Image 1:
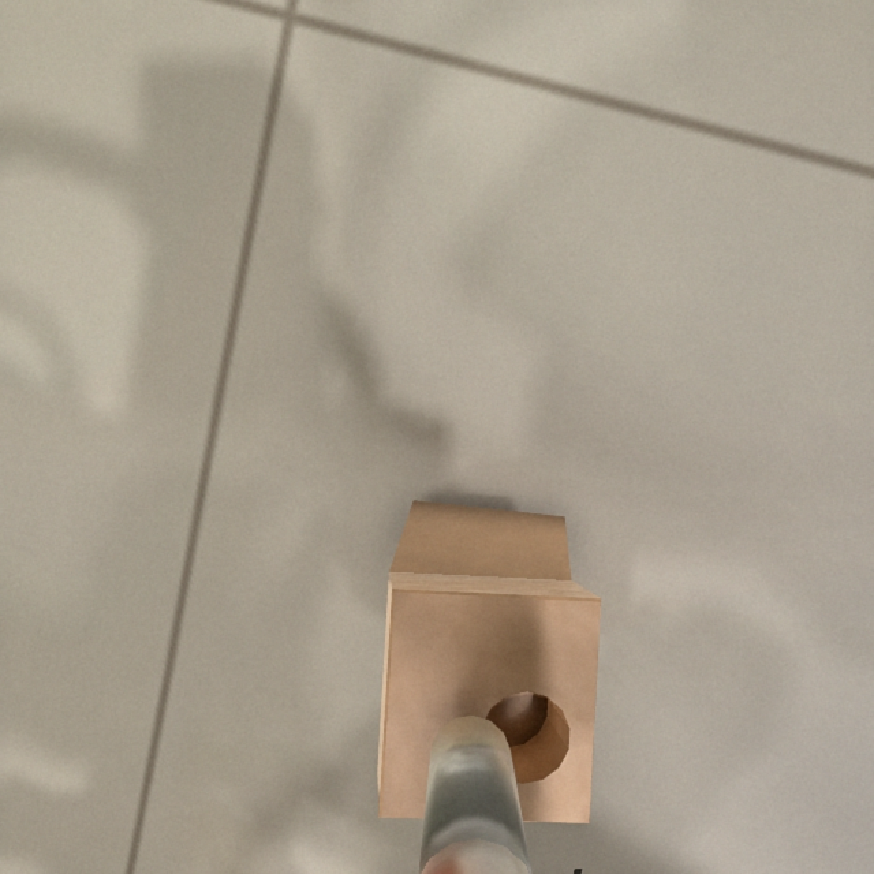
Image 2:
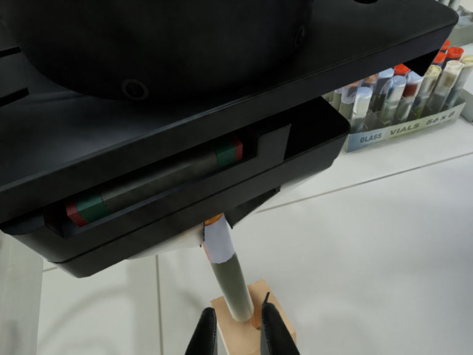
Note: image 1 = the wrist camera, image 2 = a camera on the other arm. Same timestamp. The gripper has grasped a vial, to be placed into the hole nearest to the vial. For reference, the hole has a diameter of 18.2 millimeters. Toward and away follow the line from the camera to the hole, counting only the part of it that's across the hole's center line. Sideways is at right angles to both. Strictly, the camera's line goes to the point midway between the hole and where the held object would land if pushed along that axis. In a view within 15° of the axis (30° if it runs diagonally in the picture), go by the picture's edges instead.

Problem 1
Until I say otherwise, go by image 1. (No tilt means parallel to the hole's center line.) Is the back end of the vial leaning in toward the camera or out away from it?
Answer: toward

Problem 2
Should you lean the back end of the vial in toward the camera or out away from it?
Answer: away

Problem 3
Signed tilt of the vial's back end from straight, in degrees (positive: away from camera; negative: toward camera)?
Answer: -2.5°

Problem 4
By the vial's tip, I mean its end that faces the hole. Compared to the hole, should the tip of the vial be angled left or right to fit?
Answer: Left.

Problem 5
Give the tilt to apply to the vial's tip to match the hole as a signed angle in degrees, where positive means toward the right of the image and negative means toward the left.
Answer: -5.2°

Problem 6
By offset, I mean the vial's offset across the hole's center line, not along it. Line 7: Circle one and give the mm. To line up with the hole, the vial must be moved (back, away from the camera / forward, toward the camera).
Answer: Back, away from the camera, 6.5 mm

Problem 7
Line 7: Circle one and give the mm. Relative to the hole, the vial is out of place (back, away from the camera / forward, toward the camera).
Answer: Forward, toward the camera, 6.5 mm

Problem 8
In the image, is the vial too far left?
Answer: Yes

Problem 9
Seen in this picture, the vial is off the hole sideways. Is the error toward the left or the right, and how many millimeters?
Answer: Toward the left, 10.8 mm

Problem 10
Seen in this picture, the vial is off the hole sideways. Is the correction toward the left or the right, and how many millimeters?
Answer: Toward the right, 10.8 mm
